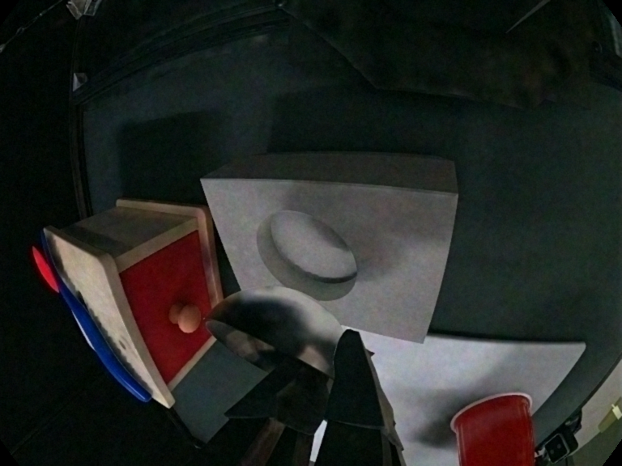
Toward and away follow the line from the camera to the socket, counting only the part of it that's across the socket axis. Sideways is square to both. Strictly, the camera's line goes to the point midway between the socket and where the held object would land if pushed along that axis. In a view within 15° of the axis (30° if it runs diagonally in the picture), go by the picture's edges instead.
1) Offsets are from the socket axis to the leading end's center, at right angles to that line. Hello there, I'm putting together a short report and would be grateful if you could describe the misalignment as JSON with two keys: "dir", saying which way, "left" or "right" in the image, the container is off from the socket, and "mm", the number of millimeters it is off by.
{"dir": "right", "mm": 10.2}
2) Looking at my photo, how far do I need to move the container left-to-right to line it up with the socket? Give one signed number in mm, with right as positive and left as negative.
-10.2 mm
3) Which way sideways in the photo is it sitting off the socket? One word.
right
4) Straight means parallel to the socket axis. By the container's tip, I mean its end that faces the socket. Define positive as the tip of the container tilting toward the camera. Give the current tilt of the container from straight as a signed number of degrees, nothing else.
8
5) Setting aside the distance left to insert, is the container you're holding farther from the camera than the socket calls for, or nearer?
Nearer
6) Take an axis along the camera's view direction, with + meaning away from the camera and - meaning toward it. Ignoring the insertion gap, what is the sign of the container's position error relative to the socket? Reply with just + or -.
-
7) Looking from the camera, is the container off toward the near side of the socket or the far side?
Near side
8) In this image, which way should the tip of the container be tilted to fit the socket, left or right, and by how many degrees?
Right, 6 degrees
